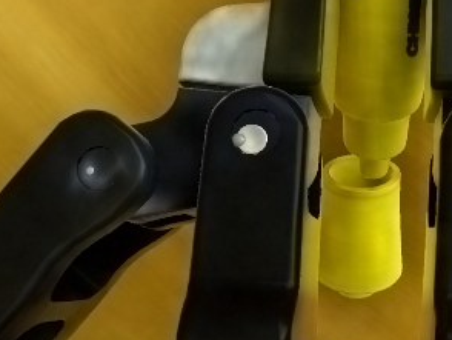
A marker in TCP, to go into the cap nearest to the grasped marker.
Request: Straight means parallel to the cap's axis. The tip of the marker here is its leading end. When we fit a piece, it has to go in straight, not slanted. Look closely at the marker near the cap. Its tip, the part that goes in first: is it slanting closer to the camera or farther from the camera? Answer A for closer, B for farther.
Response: B
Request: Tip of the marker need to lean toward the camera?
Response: Yes
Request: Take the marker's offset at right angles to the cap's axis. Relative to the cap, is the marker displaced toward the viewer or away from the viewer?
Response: Toward the viewer
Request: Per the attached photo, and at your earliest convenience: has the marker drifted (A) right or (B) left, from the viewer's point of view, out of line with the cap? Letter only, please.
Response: A
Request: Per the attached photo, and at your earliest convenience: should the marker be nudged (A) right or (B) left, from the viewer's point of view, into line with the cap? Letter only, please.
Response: B
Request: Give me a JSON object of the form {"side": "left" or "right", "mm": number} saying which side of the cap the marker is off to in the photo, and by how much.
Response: {"side": "right", "mm": 2}
